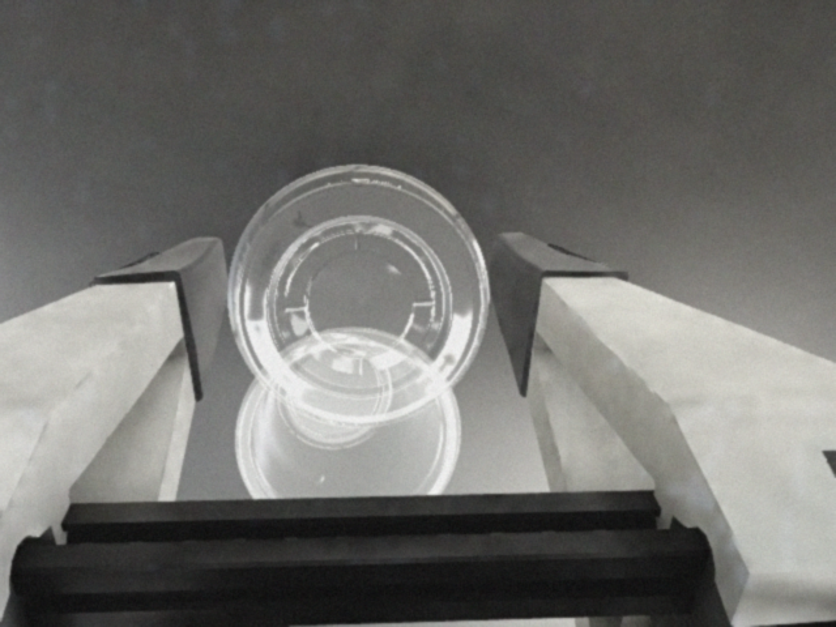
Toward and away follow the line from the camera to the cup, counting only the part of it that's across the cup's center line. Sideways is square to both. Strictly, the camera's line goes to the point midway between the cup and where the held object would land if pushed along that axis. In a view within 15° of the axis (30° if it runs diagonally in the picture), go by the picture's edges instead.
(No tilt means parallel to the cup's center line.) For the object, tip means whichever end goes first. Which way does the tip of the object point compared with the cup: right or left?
Right
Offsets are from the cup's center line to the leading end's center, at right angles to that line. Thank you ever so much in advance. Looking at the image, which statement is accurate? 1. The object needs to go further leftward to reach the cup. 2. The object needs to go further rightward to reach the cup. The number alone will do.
1
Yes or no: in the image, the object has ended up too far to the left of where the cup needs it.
No
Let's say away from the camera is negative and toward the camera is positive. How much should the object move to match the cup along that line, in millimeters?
-26.1 mm
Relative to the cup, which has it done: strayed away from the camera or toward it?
toward
